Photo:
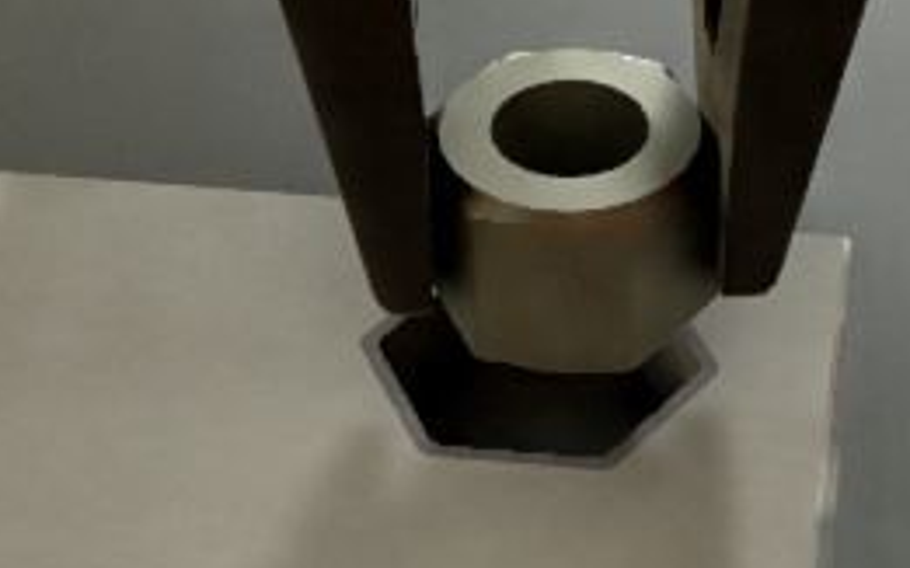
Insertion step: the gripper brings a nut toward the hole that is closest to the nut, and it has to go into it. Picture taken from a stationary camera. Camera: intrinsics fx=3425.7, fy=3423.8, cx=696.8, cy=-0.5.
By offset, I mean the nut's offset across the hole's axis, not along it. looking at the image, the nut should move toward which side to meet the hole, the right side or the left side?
the left side
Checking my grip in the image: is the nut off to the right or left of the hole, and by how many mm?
Right, 2.2 mm
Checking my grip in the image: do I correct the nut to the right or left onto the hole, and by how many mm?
Left, 2.2 mm
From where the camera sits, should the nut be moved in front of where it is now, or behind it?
in front
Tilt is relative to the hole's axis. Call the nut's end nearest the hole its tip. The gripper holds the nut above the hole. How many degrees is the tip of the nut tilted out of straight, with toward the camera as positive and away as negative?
-2°
